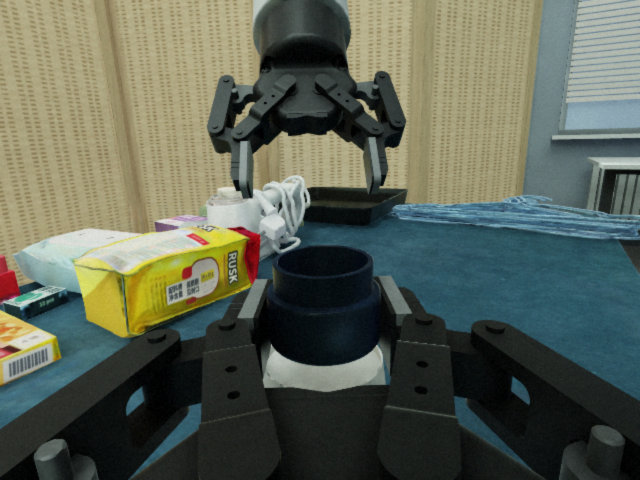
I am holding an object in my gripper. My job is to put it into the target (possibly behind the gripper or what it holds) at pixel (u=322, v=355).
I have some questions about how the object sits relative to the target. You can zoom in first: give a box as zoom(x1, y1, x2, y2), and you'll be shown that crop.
zoom(210, 170, 520, 480)
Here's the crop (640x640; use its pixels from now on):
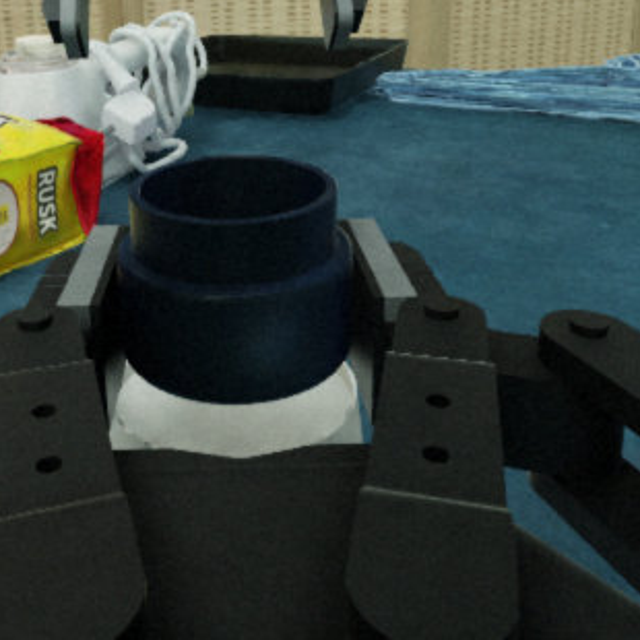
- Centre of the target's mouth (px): (232, 383)
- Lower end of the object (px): (237, 343)
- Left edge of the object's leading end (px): (125, 346)
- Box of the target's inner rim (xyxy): [114, 326, 352, 460]
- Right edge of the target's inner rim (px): (352, 380)
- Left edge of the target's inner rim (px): (113, 387)
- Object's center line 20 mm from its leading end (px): (234, 243)
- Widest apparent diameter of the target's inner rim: 238 px
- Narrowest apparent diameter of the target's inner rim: 133 px
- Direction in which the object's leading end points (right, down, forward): [0.03, 0.96, 0.28]
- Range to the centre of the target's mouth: 18.0 cm
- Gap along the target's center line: 21.5 mm
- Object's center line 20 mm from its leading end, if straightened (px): (234, 242)
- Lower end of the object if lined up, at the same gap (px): (229, 293)
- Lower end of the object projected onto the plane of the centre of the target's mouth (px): (240, 444)

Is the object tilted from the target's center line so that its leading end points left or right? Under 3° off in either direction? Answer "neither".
neither

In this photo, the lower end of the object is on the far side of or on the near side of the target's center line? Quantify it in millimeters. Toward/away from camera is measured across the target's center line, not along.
21.1 mm to the near side

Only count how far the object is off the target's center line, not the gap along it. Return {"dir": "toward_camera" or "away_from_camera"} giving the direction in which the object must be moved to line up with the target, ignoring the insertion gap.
{"dir": "away_from_camera"}

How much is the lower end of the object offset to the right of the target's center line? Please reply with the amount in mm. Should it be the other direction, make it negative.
+1.1

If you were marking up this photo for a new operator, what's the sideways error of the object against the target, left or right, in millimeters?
Right, 1.1 mm
